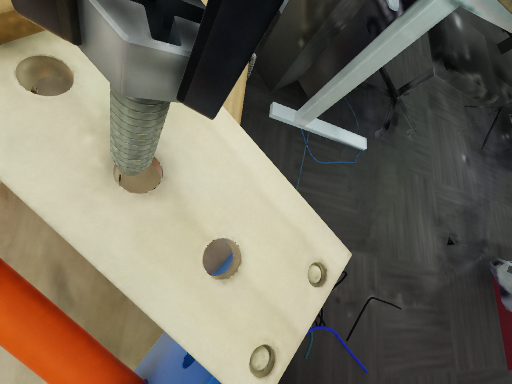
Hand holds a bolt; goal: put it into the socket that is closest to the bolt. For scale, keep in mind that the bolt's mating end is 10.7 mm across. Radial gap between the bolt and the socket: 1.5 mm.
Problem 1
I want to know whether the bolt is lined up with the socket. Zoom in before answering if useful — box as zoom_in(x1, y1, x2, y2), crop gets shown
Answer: zoom_in(50, 90, 220, 260)
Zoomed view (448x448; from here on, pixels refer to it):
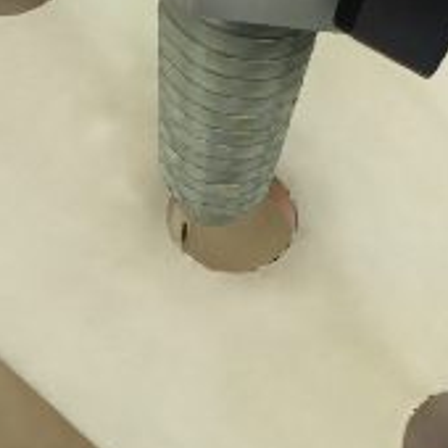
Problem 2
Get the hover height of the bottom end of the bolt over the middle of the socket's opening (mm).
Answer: 3.1
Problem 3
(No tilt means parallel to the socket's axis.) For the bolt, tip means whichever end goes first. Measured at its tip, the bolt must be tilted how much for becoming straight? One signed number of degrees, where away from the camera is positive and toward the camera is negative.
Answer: +7°
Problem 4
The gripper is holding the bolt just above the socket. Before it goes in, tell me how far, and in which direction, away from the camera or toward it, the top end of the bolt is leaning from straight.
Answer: 7 degrees, away from the camera
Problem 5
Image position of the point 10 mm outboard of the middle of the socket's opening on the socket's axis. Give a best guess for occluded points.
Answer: (230, 190)
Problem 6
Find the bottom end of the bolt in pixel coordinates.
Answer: (212, 201)
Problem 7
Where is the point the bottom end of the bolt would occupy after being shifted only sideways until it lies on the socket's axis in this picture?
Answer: (233, 209)
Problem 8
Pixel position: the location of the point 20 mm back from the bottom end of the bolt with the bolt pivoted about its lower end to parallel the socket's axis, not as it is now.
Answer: (193, 131)
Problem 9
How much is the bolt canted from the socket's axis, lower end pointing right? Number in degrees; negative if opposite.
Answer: -9
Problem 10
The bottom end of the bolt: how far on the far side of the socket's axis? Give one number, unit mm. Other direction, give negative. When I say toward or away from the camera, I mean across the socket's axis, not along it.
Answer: 1.4
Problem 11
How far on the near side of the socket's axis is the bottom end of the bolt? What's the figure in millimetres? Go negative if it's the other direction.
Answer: -1.4
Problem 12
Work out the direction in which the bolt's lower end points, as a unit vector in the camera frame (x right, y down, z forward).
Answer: [-0.50, 0.36, 0.79]
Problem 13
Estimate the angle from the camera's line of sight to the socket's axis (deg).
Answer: 17
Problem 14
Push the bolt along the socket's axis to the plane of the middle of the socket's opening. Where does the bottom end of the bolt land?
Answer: (214, 208)
